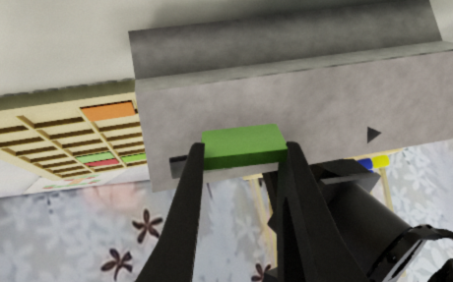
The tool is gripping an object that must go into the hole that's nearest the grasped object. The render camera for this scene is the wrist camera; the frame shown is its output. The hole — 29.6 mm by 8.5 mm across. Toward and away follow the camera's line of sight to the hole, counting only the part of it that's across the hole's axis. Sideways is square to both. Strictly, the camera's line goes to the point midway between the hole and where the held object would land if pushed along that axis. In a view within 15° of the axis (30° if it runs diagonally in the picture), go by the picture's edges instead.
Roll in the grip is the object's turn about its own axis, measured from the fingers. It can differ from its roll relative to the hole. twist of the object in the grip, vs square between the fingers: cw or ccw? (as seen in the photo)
ccw
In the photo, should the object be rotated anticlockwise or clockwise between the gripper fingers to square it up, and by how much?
It should be rotated 10° clockwise between the fingers.
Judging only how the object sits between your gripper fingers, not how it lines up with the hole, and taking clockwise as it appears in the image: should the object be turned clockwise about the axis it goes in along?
Yes
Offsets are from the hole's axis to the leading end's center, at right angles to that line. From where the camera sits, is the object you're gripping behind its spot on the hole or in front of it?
In front
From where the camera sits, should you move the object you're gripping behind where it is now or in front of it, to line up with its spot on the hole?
Behind
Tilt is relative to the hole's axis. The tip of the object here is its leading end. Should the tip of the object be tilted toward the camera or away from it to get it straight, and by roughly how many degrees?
Toward the camera, 5°
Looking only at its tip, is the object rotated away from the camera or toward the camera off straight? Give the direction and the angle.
Away from the camera, 5°
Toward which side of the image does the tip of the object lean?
Right
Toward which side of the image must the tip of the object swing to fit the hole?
Left
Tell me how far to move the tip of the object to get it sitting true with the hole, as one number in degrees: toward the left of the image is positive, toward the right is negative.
7°
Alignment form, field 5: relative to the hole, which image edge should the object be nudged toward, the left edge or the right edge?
Left edge
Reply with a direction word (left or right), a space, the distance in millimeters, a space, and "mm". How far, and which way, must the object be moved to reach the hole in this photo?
left 13.6 mm
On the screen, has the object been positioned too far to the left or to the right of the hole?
It has been positioned too far to the right.
